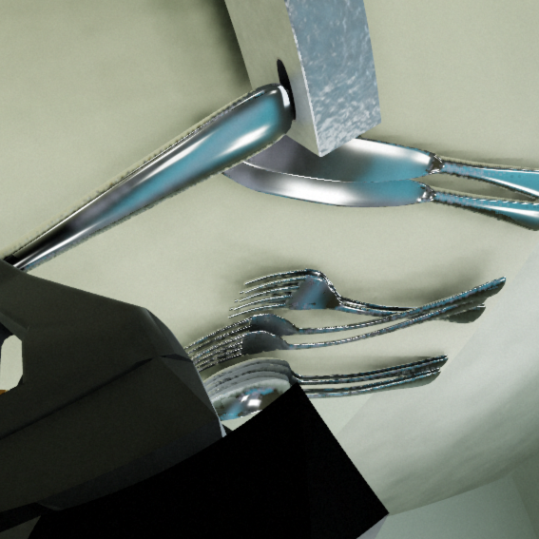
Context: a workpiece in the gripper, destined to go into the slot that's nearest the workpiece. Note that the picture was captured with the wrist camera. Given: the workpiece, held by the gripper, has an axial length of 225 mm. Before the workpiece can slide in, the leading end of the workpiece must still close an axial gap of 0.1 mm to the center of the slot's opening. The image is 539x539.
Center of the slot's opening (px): (286, 90)
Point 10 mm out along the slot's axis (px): (258, 104)
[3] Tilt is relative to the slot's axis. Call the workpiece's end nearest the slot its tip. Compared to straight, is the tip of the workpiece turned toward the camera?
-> No
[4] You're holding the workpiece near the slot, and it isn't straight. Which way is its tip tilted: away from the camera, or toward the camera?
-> away
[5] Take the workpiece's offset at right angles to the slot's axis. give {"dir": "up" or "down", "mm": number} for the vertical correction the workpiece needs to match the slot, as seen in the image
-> {"dir": "up", "mm": 3.7}
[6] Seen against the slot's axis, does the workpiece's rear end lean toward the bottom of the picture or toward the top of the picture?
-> Down
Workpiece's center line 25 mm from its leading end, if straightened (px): (217, 140)
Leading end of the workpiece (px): (290, 103)
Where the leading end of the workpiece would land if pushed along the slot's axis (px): (290, 103)
